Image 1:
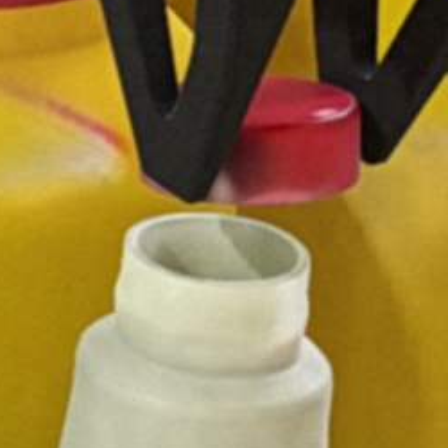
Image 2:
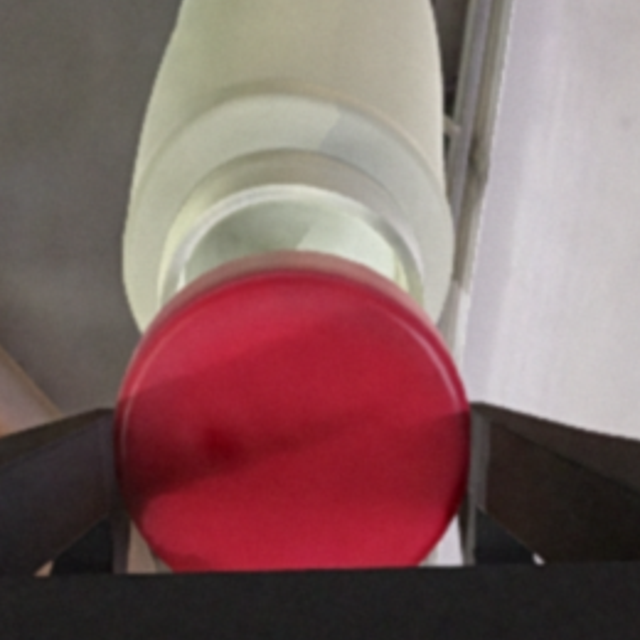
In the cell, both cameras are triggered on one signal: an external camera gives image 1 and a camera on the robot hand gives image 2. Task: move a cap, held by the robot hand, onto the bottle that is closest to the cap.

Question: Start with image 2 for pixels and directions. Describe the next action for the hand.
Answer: Tilt the cap's back end 8° away from the camera, pivoting on its leading end. Shift the cap 6.5 mm towards the camera. Then slide it straight on.
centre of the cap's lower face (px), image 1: (249, 175)
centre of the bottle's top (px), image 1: (217, 247)
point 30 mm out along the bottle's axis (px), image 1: (235, 90)
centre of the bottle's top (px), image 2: (292, 316)
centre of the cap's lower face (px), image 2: (294, 418)
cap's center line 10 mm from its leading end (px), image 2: (294, 443)
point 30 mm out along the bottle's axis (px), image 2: (297, 414)
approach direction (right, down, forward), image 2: [-0.08, -0.43, 0.90]
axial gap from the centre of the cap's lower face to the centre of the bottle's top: 16.3 mm
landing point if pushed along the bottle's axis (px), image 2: (292, 365)
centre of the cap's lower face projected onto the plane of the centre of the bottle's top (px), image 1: (239, 261)
